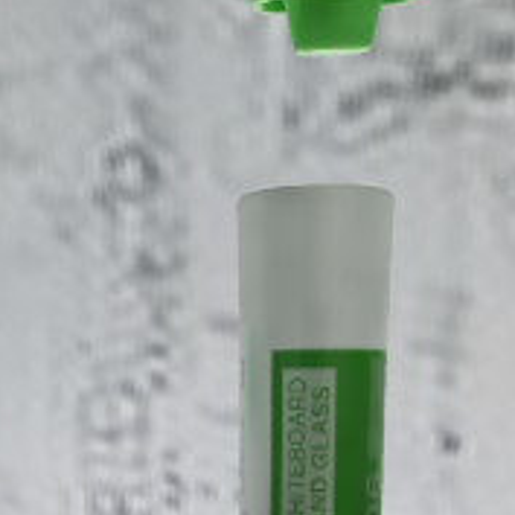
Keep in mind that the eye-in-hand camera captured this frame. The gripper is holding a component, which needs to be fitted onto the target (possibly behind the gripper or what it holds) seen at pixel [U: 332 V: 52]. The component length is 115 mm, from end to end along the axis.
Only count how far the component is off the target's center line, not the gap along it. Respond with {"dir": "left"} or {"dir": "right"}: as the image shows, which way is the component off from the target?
{"dir": "left"}

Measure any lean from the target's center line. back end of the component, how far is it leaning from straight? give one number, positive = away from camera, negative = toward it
-9°

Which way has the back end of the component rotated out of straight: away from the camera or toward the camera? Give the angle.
Toward the camera, 9°
